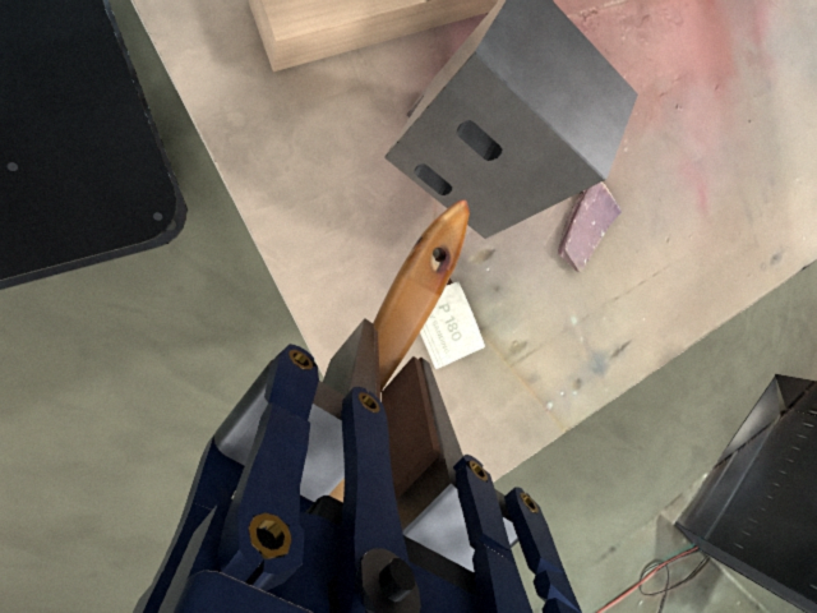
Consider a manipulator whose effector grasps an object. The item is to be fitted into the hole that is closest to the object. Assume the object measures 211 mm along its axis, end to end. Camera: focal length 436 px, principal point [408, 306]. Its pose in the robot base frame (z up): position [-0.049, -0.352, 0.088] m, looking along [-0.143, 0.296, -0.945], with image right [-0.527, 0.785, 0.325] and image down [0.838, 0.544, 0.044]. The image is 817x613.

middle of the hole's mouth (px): [479, 141]
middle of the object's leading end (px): [464, 201]
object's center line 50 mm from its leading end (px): [415, 292]
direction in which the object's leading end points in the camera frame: [0.45, -0.83, 0.35]
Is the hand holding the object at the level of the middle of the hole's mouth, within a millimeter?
no
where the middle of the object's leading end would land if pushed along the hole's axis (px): [490, 151]
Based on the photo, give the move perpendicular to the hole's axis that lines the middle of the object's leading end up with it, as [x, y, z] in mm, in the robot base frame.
[0.0, -7.4, 0.1]
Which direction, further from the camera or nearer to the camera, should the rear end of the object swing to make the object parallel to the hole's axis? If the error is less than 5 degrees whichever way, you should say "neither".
neither
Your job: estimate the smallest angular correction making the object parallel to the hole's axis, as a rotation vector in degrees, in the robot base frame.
[0, -2, 0]
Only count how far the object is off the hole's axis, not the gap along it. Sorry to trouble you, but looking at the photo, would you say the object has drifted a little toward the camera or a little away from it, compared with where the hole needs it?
away
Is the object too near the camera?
No
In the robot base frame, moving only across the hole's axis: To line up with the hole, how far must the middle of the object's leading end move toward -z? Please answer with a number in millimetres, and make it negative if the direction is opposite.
-0.1
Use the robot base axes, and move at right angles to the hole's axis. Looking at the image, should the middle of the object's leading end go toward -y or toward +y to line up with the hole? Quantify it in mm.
-y, 7.4 mm
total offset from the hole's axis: 7.4 mm
